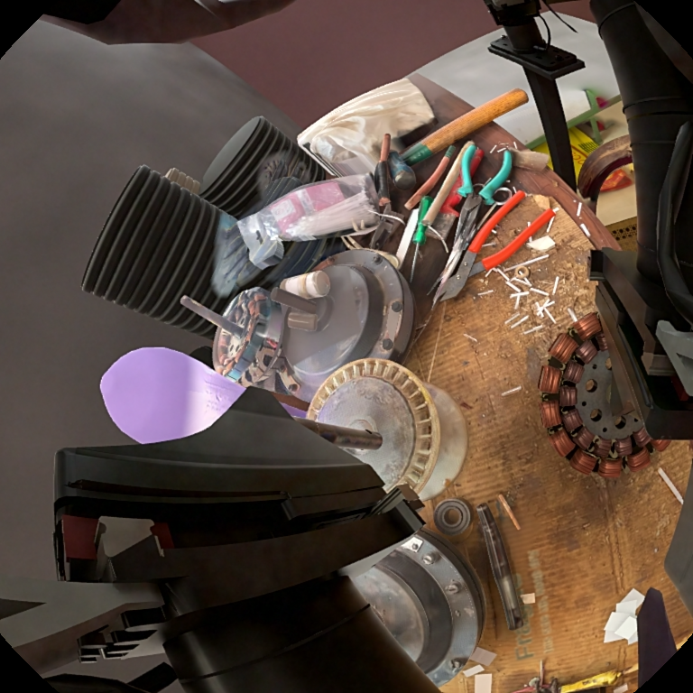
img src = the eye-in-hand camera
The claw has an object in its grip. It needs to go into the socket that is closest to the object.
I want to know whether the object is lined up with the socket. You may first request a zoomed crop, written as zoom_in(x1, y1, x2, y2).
zoom_in(320, 390, 440, 510)
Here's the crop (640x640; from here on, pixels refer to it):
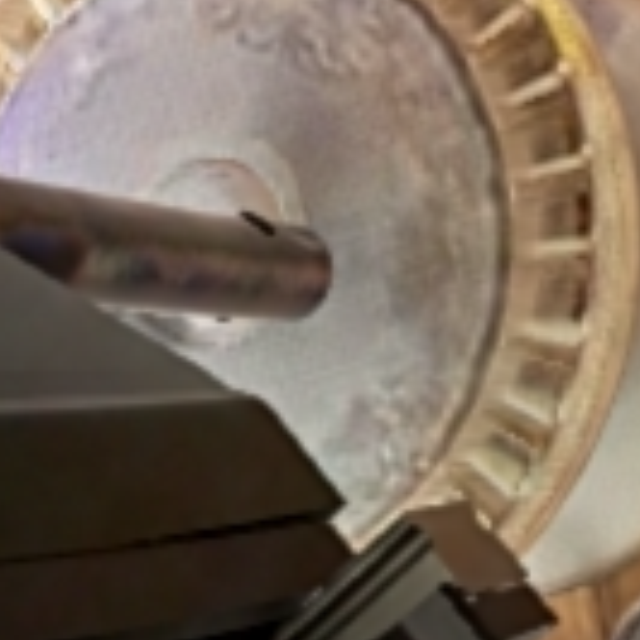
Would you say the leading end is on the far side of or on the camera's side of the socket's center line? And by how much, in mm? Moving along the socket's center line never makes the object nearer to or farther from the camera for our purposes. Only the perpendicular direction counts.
15.1 mm to the camera's side
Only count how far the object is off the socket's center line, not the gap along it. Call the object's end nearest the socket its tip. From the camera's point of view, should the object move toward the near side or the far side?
Toward the far side.
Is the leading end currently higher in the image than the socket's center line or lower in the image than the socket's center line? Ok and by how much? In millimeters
2.1 mm lower
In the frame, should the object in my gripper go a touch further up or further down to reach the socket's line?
up
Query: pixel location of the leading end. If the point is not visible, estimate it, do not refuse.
(292, 273)
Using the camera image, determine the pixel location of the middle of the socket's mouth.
(207, 249)
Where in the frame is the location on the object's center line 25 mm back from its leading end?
(184, 260)
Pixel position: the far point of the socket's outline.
(133, 241)
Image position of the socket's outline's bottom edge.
(196, 343)
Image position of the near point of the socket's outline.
(286, 257)
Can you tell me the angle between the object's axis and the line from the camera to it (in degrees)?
34
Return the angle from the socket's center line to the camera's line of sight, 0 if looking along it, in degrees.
36
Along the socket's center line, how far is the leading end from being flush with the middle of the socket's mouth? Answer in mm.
0.2 mm
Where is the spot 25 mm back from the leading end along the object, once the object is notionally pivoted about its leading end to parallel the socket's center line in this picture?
(186, 262)
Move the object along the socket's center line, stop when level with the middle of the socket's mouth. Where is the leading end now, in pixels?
(293, 273)
